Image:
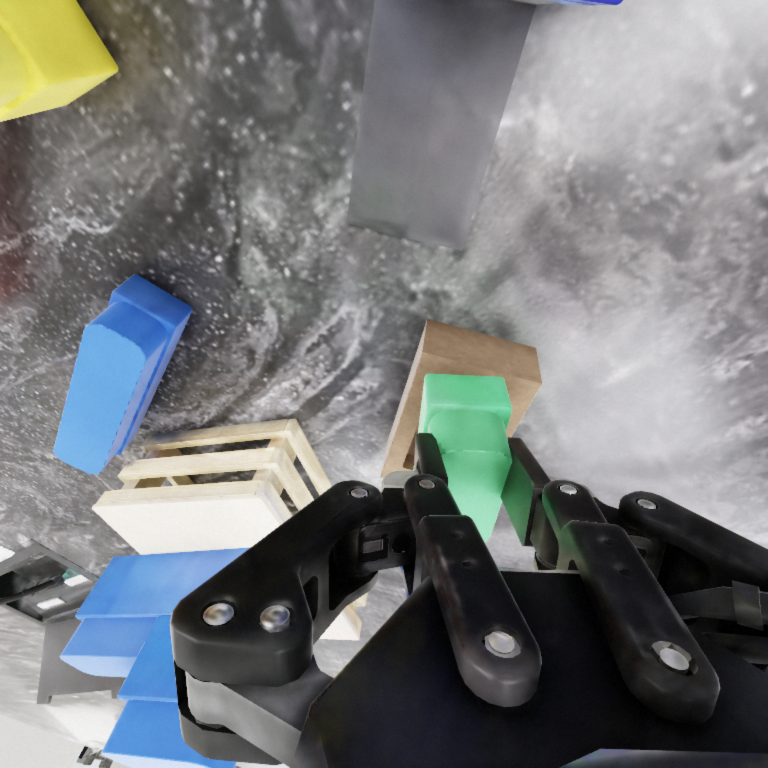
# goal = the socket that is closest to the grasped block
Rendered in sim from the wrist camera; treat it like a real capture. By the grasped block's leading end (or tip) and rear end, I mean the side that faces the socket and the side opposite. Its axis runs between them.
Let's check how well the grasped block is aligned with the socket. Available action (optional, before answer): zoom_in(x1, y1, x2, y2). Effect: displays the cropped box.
zoom_in(300, 230, 620, 550)
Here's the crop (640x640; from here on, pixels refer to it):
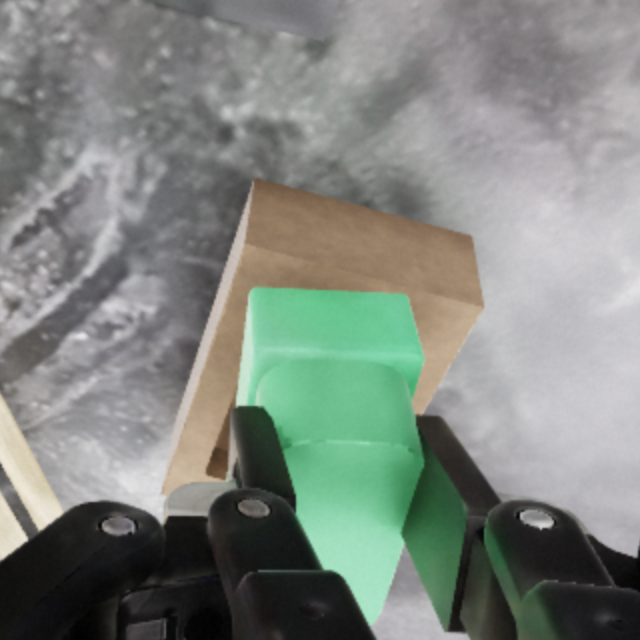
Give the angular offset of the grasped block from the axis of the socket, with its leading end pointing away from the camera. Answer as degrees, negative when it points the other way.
-1
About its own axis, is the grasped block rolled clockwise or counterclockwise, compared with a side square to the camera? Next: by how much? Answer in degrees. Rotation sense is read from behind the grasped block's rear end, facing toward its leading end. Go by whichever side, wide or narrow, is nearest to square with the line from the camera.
12° clockwise
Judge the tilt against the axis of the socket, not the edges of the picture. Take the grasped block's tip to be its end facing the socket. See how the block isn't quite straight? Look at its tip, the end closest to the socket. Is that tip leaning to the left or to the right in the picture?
Left
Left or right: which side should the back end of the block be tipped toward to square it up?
Left
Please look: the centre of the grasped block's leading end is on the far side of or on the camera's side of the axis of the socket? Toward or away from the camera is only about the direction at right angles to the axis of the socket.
Camera's side
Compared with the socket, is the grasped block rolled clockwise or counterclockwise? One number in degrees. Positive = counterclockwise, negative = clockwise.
+10
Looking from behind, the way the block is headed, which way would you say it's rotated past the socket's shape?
Counterclockwise.
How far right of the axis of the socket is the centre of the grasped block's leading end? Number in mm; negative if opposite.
+2.3
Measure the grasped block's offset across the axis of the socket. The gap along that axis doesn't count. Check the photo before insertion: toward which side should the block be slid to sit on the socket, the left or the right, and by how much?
The left, 2.3 mm
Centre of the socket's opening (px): (297, 411)
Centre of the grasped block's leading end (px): (308, 401)
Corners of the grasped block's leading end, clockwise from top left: (250, 285), (409, 293), (355, 495), (225, 489)
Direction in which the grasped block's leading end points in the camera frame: [0.03, -0.65, 0.76]
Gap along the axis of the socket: 15.5 mm
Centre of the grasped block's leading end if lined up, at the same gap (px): (294, 458)
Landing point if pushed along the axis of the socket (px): (310, 354)
